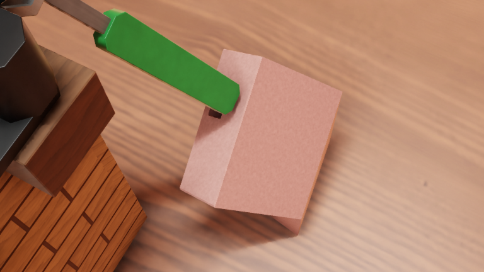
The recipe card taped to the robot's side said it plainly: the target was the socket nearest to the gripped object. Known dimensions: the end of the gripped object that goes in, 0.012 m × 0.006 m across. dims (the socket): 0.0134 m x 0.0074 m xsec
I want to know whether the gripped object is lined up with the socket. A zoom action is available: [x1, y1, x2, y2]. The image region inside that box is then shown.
[130, 20, 290, 180]
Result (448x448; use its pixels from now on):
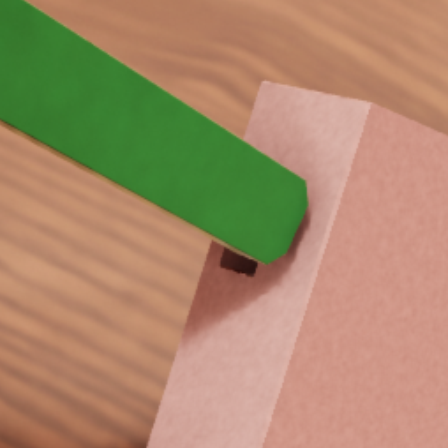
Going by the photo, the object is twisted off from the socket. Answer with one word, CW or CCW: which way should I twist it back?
CCW
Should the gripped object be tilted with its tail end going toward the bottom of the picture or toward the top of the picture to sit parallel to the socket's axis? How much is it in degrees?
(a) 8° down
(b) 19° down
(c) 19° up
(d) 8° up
a
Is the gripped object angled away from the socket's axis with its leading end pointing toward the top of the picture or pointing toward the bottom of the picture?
down
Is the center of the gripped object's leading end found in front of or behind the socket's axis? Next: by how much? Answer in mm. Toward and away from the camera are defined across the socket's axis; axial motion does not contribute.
8 mm in front
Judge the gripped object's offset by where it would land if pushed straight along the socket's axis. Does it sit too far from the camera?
No.
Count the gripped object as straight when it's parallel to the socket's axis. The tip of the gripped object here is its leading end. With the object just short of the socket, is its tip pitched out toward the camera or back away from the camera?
Back away from the camera
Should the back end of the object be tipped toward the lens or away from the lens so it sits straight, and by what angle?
Away from the lens, 7°
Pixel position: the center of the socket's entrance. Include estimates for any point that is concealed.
[250, 224]
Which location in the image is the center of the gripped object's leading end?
[282, 223]
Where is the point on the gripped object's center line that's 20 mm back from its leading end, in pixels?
[187, 167]
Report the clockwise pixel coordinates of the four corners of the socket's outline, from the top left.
[248, 172], [283, 182], [253, 278], [218, 266]
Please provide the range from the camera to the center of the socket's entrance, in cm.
21.2 cm
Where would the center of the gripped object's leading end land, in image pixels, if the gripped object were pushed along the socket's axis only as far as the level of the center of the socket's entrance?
[295, 227]
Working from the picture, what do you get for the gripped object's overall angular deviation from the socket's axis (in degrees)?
11
